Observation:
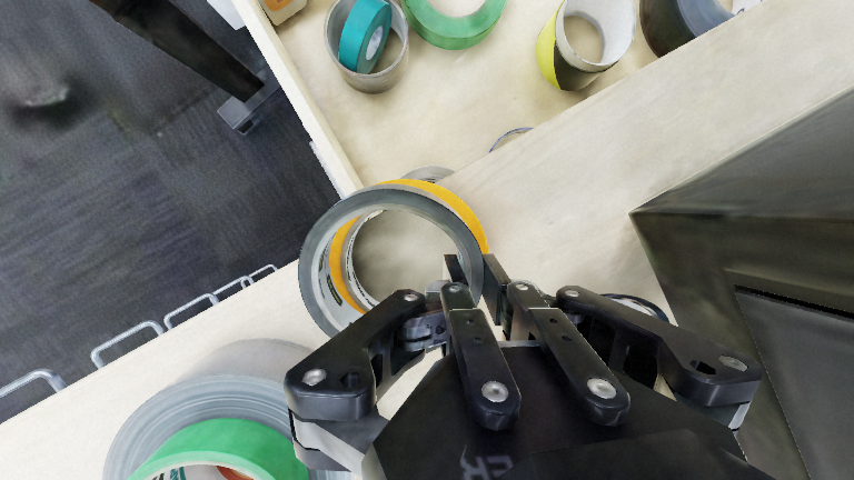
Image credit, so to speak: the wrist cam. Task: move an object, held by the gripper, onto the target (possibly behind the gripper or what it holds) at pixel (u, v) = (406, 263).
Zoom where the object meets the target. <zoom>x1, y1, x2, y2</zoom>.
<zoom>210, 80, 560, 430</zoom>
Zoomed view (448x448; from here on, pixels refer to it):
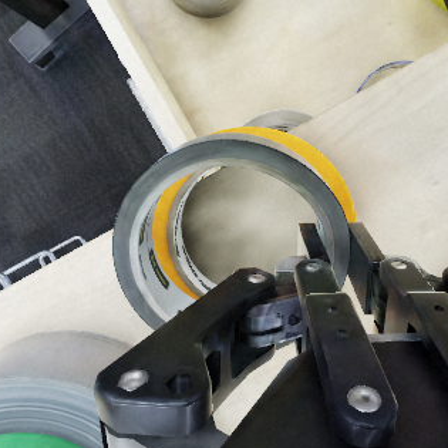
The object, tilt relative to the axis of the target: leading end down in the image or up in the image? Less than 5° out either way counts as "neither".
Up
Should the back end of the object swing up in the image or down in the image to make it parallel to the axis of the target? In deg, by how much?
Up, 10°
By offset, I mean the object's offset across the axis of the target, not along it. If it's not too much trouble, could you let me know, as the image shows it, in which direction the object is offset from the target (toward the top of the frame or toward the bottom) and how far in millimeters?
Toward the top of the frame, 2 mm
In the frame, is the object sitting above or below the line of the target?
Above
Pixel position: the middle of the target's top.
(251, 235)
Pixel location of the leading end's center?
(236, 236)
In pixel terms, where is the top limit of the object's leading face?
(233, 131)
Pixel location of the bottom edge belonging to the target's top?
(252, 338)
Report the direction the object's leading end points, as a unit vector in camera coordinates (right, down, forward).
[-0.06, -0.29, 0.95]
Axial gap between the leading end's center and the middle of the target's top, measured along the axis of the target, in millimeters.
Unclear from nearly end-on: probably 10 to 31 mm. A look from the side would help.
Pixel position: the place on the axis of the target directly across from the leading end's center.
(251, 241)
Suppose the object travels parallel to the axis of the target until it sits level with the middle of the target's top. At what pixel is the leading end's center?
(236, 230)
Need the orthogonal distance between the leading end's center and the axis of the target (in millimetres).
7 mm
